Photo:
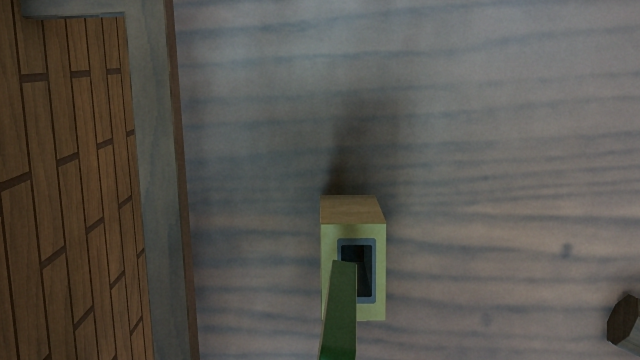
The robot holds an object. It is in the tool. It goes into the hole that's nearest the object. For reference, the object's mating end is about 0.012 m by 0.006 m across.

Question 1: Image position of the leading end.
(340, 282)
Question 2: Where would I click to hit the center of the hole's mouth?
(356, 271)
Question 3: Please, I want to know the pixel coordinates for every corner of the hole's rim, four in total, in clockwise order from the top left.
(341, 244), (372, 244), (372, 297), (341, 297)
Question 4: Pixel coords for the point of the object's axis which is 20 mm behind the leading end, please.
(338, 307)
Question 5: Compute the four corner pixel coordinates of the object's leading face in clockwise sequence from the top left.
(332, 260), (356, 265), (349, 304), (325, 299)
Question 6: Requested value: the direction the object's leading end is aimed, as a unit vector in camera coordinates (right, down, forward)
[0.05, -0.14, 0.99]
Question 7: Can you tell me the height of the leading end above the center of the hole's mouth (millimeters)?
11
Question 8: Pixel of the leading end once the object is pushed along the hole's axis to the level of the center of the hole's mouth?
(339, 269)
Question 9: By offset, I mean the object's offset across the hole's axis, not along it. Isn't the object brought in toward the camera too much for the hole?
Yes
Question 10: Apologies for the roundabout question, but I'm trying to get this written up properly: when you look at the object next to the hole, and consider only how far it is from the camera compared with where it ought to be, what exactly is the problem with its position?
It's too close to the camera
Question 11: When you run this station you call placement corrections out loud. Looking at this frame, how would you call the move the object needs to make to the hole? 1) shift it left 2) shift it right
2
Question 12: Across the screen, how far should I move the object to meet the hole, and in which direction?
4 mm to the right
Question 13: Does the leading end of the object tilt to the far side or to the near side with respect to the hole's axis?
Far side
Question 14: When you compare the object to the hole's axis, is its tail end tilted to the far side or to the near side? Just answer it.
Near side
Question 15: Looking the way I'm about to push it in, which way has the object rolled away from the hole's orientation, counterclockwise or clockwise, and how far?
Clockwise, 10°.
